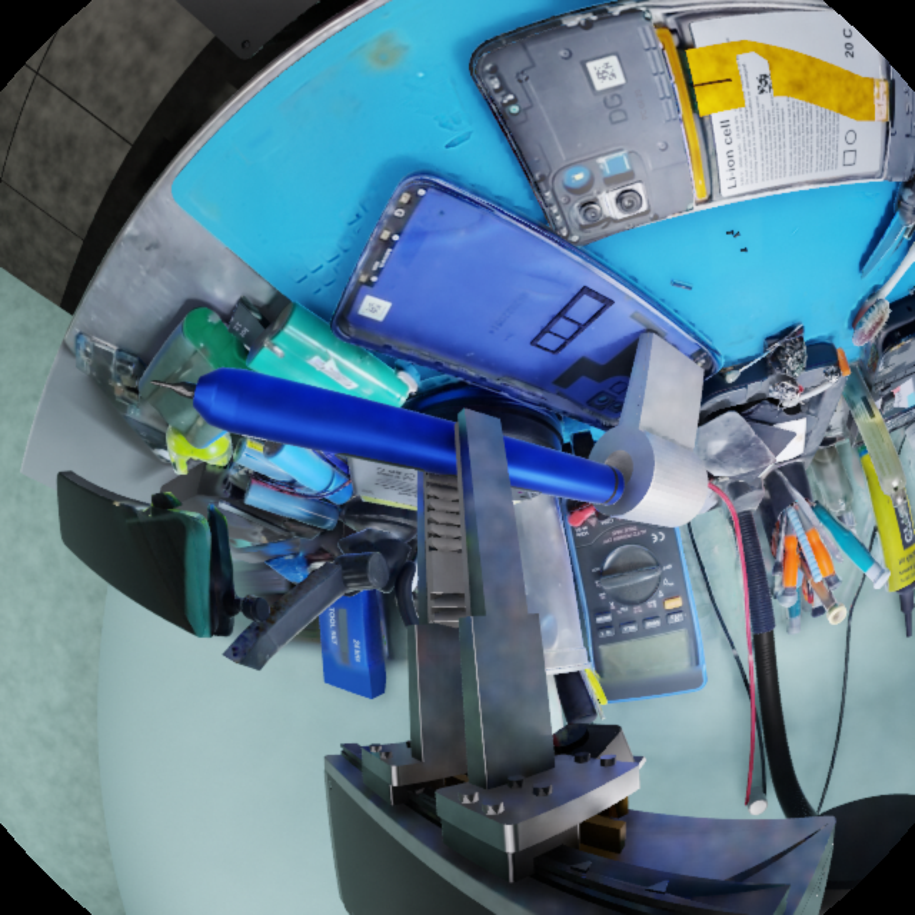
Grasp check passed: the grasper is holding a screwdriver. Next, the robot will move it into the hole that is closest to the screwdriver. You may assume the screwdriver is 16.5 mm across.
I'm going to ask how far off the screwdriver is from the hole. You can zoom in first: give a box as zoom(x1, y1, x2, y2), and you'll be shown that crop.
zoom(480, 400, 690, 610)
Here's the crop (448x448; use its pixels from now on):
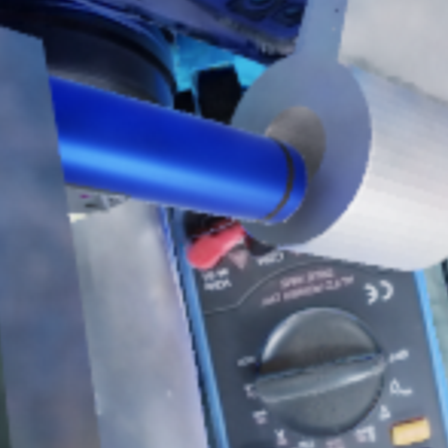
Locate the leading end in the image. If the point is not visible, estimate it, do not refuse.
(278, 183)
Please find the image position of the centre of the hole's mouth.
(292, 148)
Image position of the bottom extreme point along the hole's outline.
(280, 189)
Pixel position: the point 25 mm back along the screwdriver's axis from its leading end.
(193, 163)
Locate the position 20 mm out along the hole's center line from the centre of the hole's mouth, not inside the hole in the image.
(224, 127)
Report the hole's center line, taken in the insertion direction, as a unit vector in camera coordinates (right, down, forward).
[0.88, 0.21, 0.44]
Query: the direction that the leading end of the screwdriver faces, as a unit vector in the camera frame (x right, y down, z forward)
[0.85, 0.19, 0.49]
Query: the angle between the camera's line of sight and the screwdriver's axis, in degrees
38
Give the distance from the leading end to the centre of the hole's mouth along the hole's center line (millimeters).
3.2
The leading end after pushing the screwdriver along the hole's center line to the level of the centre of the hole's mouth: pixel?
(288, 186)
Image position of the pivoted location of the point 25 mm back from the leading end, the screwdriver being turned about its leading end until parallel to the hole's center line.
(188, 160)
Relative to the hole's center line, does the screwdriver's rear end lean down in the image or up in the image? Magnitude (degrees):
1° down
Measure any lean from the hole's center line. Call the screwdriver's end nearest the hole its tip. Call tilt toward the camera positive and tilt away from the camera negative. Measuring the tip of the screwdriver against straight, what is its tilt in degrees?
-4°
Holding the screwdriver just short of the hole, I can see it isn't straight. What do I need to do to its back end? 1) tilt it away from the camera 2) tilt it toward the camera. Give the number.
1
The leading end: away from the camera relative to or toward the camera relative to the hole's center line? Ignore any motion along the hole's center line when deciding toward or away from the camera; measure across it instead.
Toward
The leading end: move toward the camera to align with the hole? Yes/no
No
